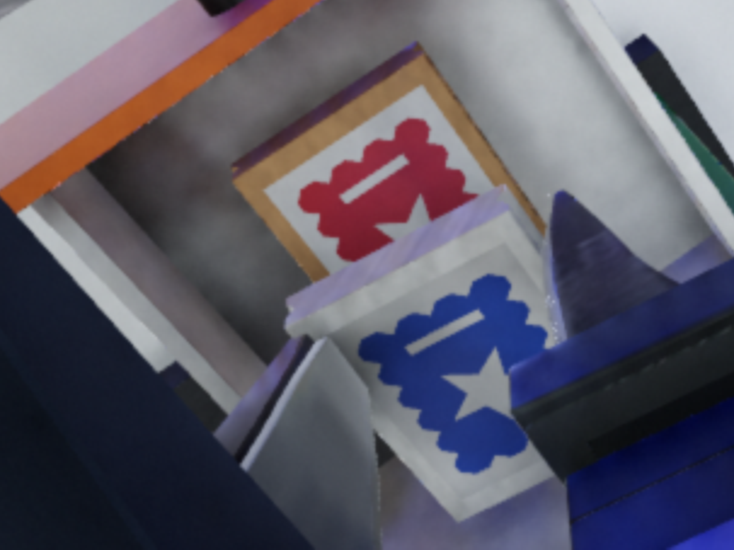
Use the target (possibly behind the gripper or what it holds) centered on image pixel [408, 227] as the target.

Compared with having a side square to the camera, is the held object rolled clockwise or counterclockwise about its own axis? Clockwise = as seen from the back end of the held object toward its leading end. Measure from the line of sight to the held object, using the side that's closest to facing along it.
Counterclockwise
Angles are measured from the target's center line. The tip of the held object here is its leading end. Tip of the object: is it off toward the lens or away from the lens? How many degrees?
Toward the lens, 9°
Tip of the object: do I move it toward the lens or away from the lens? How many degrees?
Away from the lens, 9°
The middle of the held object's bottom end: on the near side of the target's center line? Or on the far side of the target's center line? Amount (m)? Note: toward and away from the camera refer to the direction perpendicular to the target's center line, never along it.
0.009 m to the far side
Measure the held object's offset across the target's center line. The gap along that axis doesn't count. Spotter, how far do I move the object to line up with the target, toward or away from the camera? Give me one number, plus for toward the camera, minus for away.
+9 mm
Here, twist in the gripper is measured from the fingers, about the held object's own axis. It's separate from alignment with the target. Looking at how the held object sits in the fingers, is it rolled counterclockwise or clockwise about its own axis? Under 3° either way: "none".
none
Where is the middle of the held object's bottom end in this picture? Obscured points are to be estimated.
[477, 347]
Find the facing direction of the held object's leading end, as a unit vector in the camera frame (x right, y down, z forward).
[-0.13, -0.50, 0.85]
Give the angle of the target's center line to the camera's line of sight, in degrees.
27
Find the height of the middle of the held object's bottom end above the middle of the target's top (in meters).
0.022
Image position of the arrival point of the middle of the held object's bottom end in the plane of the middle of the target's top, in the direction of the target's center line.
[449, 269]
